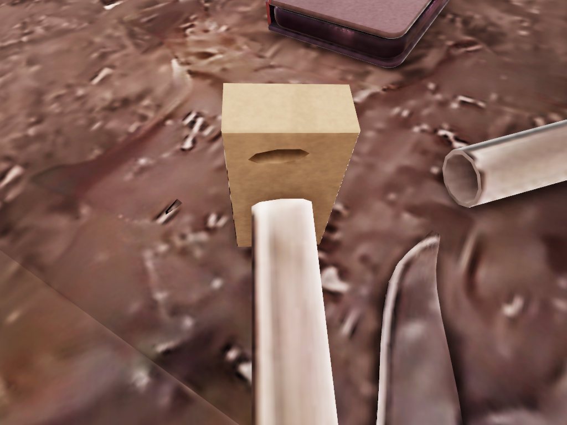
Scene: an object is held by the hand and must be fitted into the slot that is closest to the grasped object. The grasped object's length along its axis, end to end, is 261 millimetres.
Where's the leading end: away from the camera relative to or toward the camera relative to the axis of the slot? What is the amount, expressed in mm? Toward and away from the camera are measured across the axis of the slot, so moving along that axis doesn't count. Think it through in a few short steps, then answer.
Leading end at (281, 204), slot at (278, 156)
Gap along the axis ≈ 11.5 mm
Pushed straight in, it lands at (278, 165)
Its miss has a component of 8.8 px away from the camera
Scale that way ≈ 2.62 px/mm
Offset = 8.8 / 2.62 = 3.4 mm
Answer: Away, 3.4 mm
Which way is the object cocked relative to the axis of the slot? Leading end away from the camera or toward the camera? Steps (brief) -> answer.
If it were straight, the object would be seen about 58° from end-on
It's seen about 56° from end-on
Its back end leans 58 - 56 = 2° toward the camera, so its leading end points away from the camera
Answer: Away
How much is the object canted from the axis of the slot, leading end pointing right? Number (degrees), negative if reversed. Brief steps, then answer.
Leading end at (281, 204)
30 mm back along its center line: (289, 338)
If it were straight, that would be at (290, 339)
The difference has a component of 1.4 px left
At about 5.4 px/mm, that's 1.4 / 5.4 = 0.3 mm
Its back end leans asin(0.3 / 30) = 1° that way, so its leading end points right
Answer: +1
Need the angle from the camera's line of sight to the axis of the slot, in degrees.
50°
